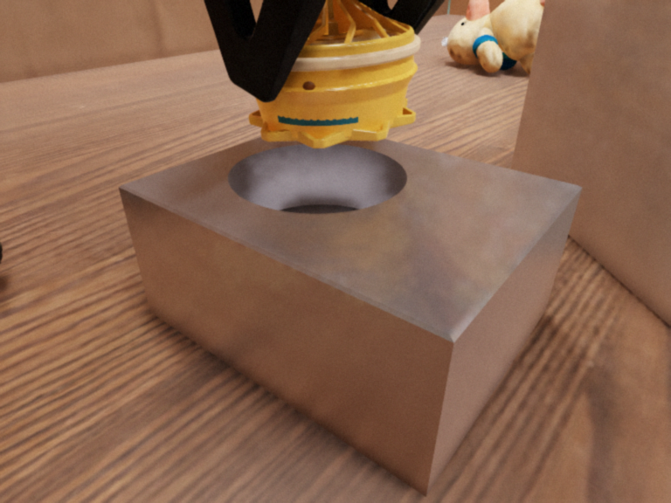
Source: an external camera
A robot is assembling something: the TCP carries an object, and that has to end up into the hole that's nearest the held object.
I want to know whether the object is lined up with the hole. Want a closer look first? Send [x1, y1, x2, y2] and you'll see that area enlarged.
[160, 0, 560, 400]
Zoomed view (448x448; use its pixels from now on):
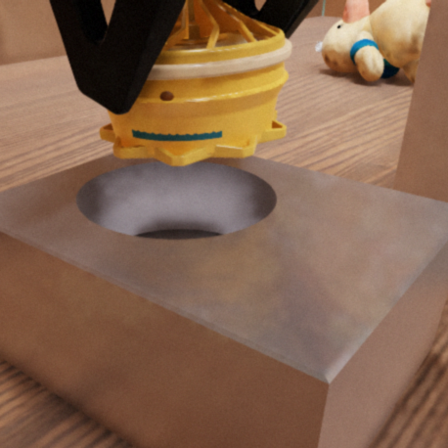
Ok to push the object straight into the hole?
No. Swing the object's upper end 4° right, pivoting on its bottom. Move the object 5 mm left and 13 mm towards the camera. Then push it straight in.
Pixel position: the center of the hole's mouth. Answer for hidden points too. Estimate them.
(176, 193)
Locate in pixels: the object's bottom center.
(193, 133)
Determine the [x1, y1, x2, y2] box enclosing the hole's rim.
[75, 161, 276, 239]
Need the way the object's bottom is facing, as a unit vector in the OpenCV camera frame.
[0.06, 0.84, 0.54]
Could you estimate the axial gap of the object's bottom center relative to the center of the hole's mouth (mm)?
12 mm
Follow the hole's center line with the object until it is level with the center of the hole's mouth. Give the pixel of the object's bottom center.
(193, 175)
